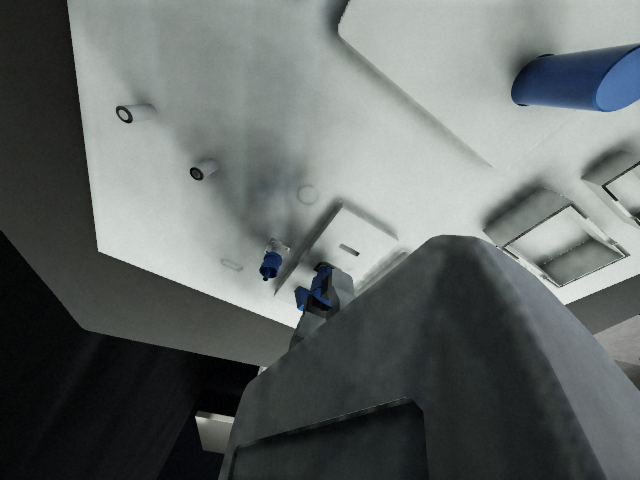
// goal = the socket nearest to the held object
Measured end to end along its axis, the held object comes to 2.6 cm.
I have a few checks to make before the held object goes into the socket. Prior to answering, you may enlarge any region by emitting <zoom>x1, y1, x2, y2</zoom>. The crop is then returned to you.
<zoom>280, 250, 380, 350</zoom>
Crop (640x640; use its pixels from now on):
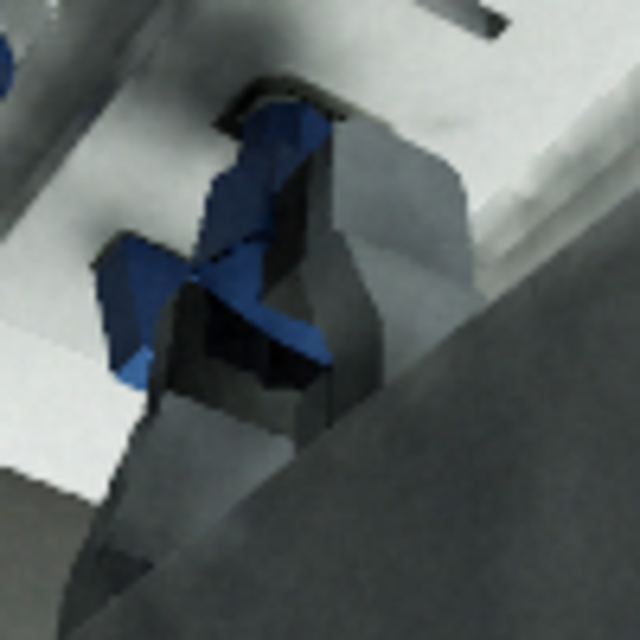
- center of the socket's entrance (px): [314, 132]
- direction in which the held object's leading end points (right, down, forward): [0.14, -0.58, 0.80]
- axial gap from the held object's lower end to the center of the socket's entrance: 0.22 cm
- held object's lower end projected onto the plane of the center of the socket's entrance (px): [314, 131]

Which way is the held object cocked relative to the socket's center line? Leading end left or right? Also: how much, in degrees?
right, 3°

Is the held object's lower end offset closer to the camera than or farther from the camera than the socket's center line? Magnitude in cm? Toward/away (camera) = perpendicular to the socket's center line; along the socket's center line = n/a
closer, 0.01 cm
